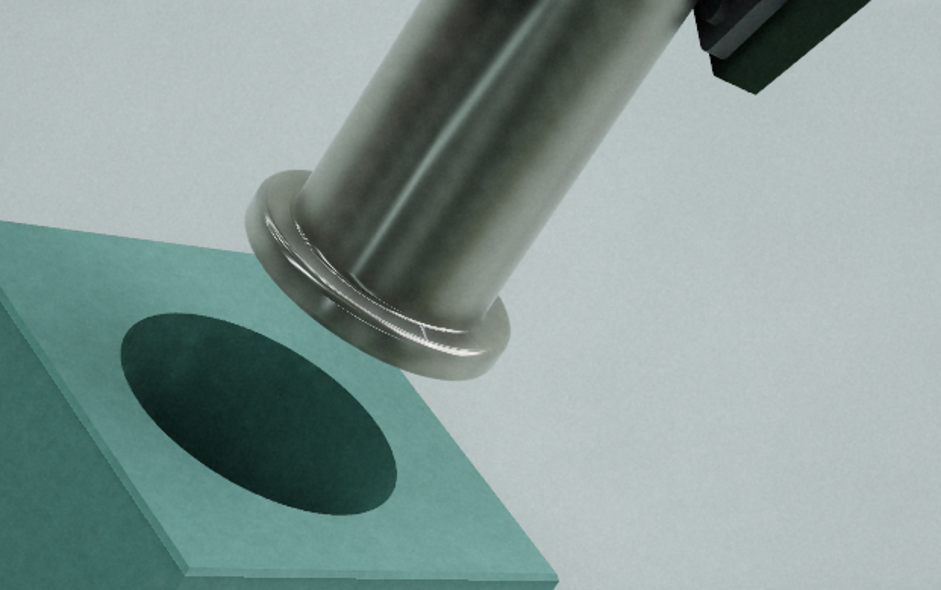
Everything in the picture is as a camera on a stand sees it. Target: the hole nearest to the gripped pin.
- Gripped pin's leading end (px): [370, 289]
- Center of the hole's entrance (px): [261, 411]
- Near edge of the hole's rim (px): [221, 476]
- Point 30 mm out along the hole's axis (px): [418, 152]
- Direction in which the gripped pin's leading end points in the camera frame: [-0.55, 0.72, 0.43]
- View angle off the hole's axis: 62°
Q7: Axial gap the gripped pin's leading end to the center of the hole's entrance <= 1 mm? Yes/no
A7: No
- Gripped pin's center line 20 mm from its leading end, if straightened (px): [480, 109]
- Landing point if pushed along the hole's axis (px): [284, 428]
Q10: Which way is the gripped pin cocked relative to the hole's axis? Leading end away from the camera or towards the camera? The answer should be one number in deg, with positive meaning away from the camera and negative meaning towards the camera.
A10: -1
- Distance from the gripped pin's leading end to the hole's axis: 0.003 m
